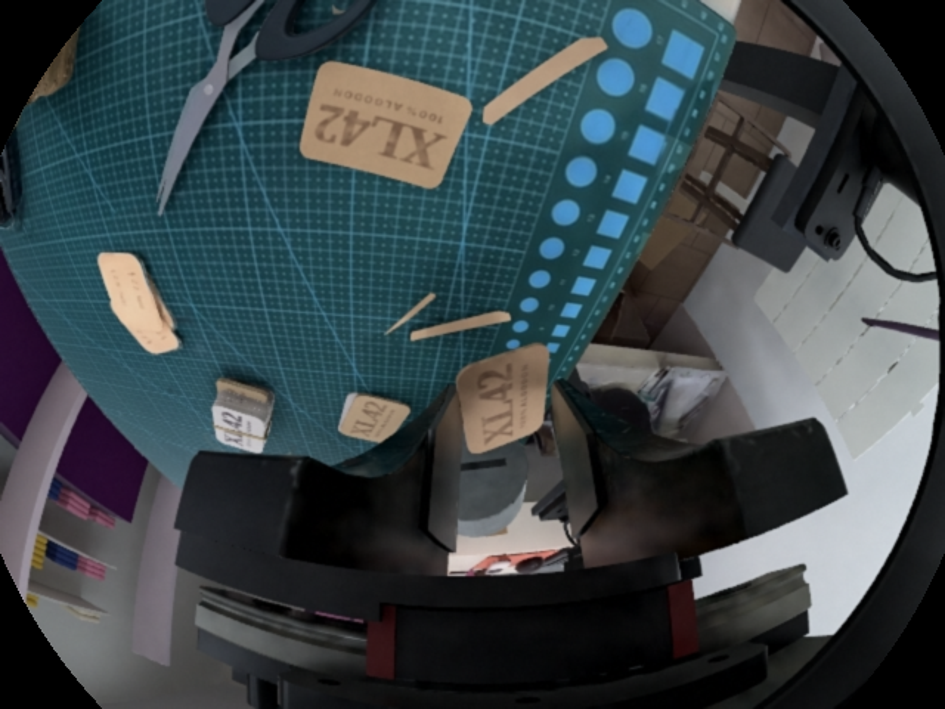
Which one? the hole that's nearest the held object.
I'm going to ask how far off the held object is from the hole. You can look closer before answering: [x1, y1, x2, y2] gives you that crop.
[380, 310, 650, 580]
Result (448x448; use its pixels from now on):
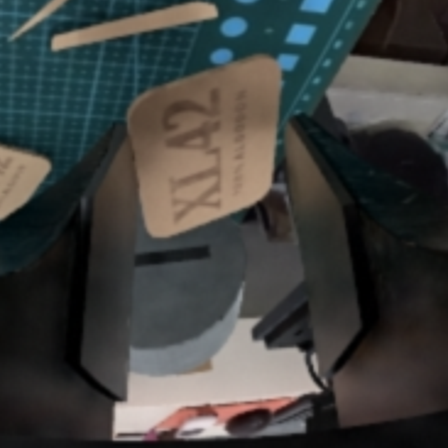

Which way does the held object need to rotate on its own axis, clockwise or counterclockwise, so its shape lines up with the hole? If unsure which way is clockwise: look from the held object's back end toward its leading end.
Clockwise

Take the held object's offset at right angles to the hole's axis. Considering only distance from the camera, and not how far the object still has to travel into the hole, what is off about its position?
It is too close to the camera

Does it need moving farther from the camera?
Yes.

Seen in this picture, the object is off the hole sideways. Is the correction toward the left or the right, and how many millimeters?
Toward the left, 20.7 mm

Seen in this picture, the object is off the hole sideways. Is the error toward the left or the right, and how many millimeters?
Toward the right, 20.7 mm

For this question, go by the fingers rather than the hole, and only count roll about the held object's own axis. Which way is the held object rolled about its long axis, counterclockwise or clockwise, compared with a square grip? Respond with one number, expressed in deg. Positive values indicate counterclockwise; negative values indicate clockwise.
22

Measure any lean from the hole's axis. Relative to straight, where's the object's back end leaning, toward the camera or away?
It's leaning away from the camera.

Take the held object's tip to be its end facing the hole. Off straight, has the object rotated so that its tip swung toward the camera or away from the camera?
Toward the camera
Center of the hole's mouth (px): (150, 258)
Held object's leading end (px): (210, 218)
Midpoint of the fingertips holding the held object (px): (206, 115)
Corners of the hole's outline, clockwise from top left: (90, 258), (210, 245), (212, 257), (91, 271)
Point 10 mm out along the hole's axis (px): (148, 247)
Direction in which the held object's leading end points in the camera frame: [0.09, 0.74, 0.66]
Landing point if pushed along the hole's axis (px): (209, 263)
